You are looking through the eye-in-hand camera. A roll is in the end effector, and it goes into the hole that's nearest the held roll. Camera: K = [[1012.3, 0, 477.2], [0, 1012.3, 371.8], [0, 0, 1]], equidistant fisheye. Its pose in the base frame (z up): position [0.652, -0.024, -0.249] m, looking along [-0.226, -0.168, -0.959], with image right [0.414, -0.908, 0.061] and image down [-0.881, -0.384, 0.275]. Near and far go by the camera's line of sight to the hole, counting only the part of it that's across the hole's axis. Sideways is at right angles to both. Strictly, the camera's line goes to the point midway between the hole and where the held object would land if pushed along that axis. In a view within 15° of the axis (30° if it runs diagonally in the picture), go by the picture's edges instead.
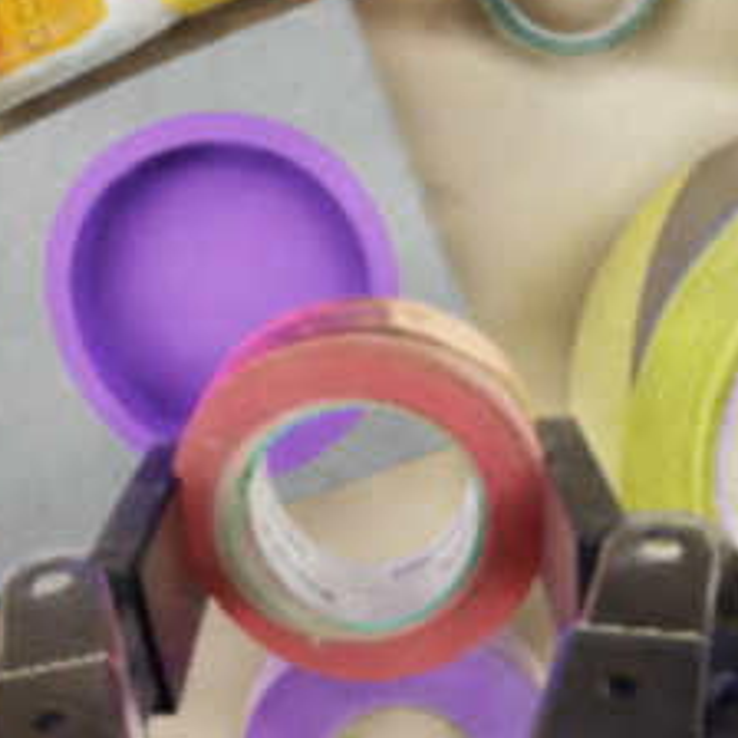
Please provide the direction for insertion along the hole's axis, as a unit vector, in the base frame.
[0.00, 0.00, -1.00]
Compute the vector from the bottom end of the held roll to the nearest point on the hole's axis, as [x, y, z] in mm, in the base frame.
[4.6, 32.4, 0.0]
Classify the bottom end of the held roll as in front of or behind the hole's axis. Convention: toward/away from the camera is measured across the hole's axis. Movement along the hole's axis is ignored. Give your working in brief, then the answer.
Leading end at (368, 467), hole at (216, 303)
Gap along the axis ≈ 33.5 mm
Pushed straight in, it lands at (376, 398)
Its miss has a component of 22.5 px away from the viewer
Scale that way ≈ 5.49 px/mm
Offset = 22.5 / 5.49 = 4.1 mm
Answer: Behind
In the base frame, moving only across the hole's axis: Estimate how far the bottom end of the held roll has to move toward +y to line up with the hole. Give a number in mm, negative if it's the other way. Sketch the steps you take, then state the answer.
Move to the right ≈ -32.5 mm, along [-0.02, -1.00, 0.00]
Move away from the viewer ≈ -4.1 mm, along [-1.00, 0.02, 0.00]
y: -32.5 × -1.0 + -4.1 × 0.02 = 32.4 mm
Answer: 32.4
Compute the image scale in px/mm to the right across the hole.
5.7
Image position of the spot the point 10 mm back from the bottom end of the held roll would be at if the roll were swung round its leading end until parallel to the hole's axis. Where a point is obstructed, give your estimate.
(365, 493)
